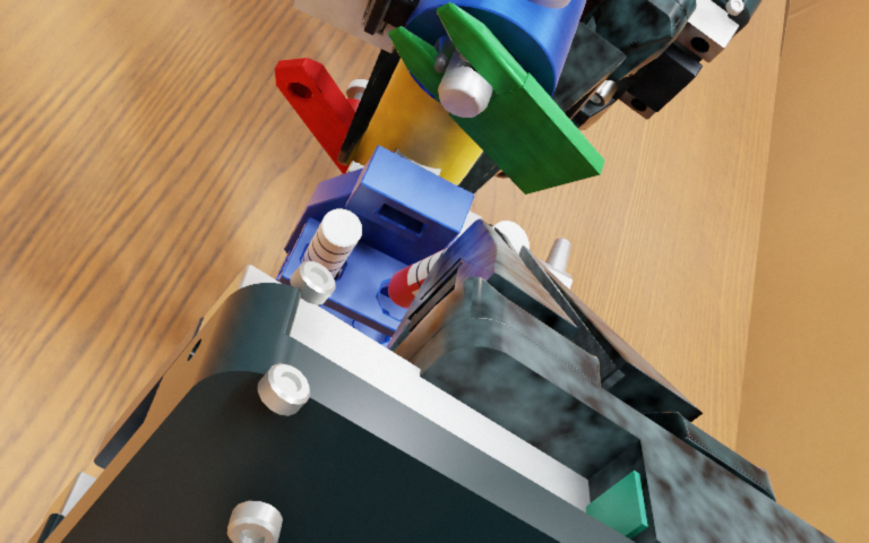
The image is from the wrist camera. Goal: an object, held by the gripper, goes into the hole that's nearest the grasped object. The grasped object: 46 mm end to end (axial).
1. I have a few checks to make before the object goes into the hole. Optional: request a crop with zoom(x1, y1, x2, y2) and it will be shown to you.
zoom(340, 240, 460, 360)
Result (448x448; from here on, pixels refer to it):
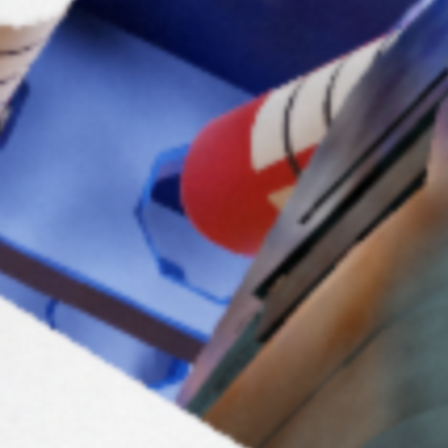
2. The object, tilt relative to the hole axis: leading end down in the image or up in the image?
Up
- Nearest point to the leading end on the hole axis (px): (263, 170)
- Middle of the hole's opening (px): (219, 219)
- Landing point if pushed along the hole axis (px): (185, 243)
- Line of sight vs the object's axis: 29°
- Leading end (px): (227, 194)
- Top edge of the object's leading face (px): (232, 133)
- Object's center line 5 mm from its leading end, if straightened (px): (252, 165)
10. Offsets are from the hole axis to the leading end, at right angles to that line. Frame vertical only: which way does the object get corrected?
Toward the top
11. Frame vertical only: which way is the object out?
Toward the bottom
